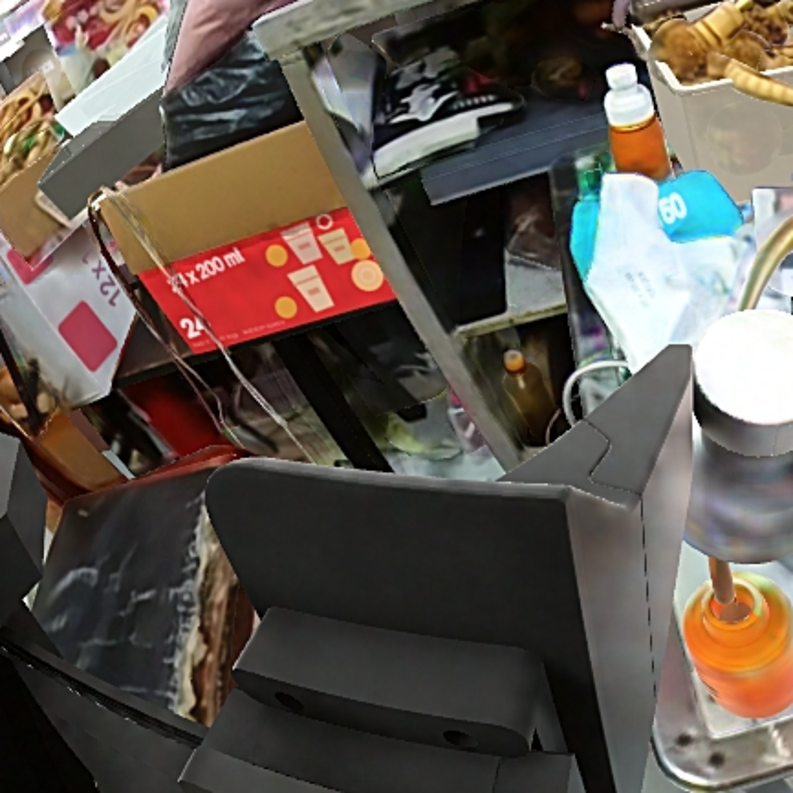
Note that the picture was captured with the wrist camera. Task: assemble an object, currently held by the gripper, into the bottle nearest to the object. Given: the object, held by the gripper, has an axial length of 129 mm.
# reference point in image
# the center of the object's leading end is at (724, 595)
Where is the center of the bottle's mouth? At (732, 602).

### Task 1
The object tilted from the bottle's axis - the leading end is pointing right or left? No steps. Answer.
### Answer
left
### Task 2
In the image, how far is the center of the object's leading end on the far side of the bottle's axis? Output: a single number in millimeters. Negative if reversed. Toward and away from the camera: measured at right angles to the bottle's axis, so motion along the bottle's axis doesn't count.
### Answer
-2.6
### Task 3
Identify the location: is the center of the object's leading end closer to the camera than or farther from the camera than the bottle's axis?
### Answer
closer
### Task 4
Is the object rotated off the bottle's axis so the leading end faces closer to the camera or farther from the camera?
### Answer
farther
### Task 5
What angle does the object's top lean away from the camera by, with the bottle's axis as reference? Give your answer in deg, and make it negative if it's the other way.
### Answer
-7.5
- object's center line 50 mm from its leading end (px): (732, 541)
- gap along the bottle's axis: 14.5 mm
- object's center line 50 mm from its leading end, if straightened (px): (701, 526)
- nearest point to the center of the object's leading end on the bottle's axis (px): (726, 587)
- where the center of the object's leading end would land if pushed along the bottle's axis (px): (730, 610)
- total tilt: 10.4°
